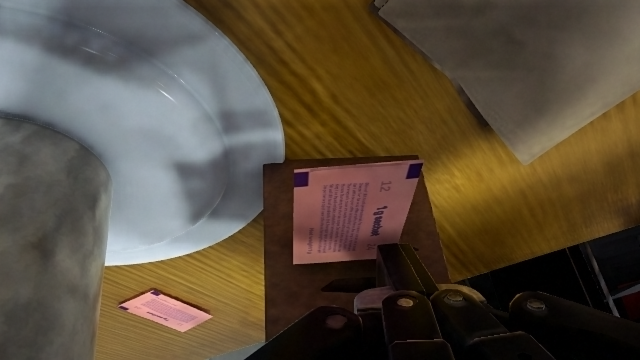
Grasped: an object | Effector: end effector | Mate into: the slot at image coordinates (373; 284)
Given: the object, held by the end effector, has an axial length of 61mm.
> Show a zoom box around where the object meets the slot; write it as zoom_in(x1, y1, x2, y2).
zoom_in(160, 40, 440, 320)
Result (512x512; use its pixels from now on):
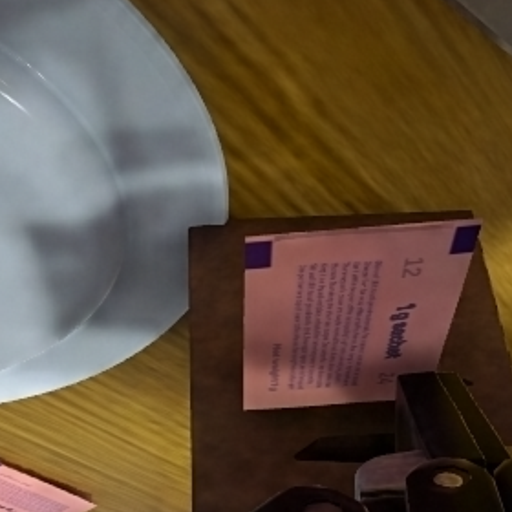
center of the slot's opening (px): (390, 447)
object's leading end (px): (336, 403)
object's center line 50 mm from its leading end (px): (360, 269)
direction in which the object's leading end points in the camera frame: [-0.03, 0.53, 0.85]
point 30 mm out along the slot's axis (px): (412, 371)
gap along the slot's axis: 10.2 mm
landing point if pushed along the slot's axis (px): (332, 428)

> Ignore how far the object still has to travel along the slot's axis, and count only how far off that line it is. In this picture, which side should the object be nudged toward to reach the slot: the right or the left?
It should be nudged toward the right.

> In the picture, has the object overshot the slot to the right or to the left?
It has overshot to the left.

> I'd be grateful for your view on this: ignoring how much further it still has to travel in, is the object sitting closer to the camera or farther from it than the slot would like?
farther

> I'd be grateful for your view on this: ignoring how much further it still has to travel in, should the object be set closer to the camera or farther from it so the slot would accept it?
closer

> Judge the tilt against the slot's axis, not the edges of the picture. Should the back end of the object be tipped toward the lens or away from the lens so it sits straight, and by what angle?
Away from the lens, 5°
